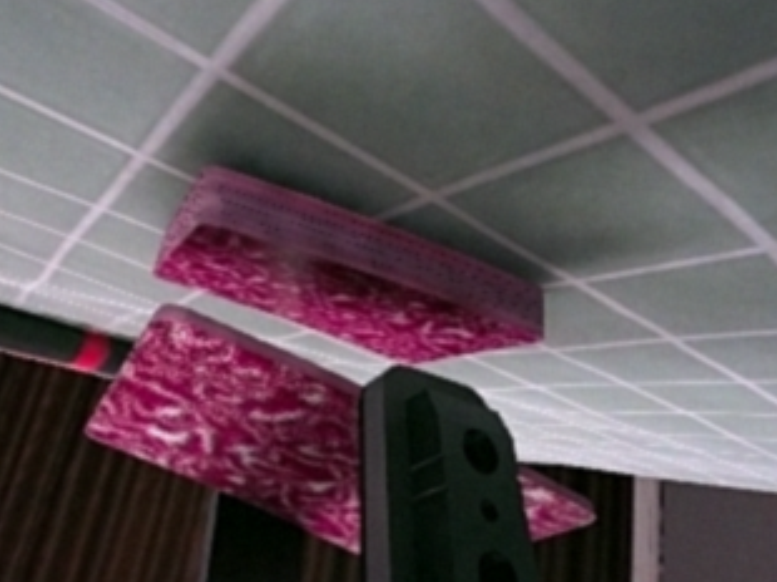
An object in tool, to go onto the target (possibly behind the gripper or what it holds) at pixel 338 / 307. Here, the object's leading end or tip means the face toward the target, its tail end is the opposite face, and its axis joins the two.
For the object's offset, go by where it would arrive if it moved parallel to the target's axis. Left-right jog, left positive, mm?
4.1 mm
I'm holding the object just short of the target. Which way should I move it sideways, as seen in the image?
Left.
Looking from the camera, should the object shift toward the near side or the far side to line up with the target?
Far side
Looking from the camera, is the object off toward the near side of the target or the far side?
Near side
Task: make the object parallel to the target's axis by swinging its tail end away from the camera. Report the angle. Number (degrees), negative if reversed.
+24
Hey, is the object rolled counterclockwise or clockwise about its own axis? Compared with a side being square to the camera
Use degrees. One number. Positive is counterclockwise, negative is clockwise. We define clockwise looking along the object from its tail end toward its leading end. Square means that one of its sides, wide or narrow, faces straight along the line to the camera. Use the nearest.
-26
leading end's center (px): [326, 459]
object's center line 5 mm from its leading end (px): [321, 482]
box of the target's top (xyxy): [153, 237, 542, 358]
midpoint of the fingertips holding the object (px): [325, 458]
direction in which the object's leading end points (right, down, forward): [0.19, -0.73, 0.65]
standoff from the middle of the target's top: 38.2 mm
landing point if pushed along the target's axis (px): [359, 285]
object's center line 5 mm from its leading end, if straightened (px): [321, 485]
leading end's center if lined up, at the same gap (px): [307, 457]
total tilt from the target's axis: 24 deg
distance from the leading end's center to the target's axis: 21.4 mm
